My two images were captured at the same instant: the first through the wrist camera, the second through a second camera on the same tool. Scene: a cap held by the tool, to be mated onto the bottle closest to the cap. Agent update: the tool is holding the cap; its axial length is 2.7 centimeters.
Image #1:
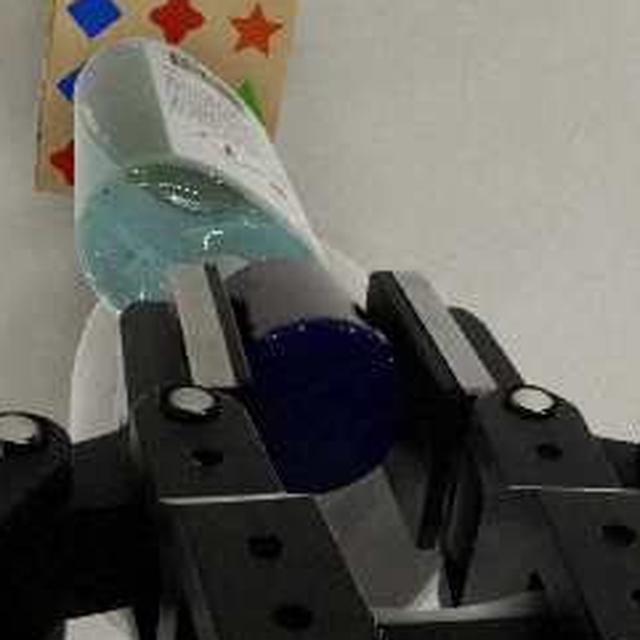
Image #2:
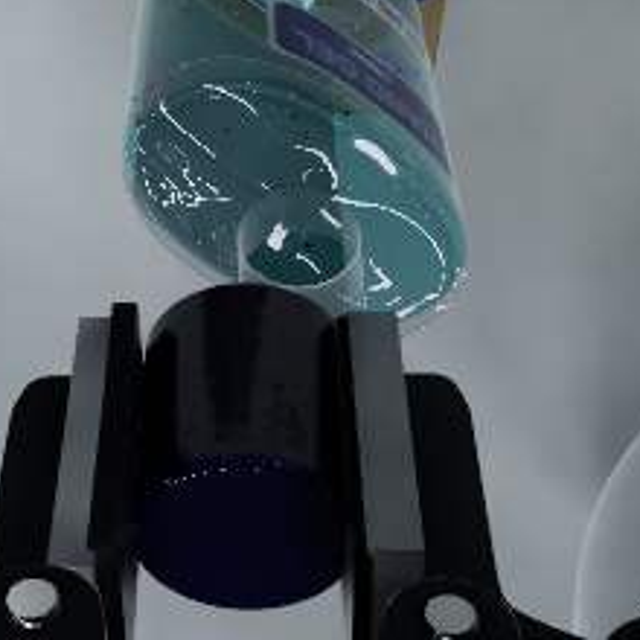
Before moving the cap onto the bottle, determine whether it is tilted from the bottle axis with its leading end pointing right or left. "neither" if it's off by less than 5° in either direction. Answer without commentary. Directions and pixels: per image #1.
neither

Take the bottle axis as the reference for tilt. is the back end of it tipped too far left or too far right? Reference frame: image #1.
right

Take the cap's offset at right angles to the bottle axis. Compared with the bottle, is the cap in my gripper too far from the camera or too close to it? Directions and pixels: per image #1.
It's too close to the camera.

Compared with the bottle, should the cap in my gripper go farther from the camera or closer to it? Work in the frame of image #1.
It should go farther from the camera.

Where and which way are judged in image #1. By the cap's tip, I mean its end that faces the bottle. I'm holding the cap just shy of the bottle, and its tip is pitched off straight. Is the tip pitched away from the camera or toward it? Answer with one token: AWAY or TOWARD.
AWAY

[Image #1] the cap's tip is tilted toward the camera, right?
no
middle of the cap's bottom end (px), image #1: [278, 335]
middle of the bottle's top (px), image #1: [217, 298]
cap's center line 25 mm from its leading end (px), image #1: [313, 407]
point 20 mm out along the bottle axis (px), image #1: [232, 359]
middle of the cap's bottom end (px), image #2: [246, 356]
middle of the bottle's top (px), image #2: [297, 238]
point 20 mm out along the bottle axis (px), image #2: [302, 338]
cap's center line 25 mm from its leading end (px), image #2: [244, 529]
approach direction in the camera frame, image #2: [0.05, -0.48, 0.88]
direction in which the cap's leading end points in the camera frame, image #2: [0.06, -0.57, 0.82]
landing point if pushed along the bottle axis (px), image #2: [246, 260]
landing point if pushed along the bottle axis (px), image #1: [259, 279]
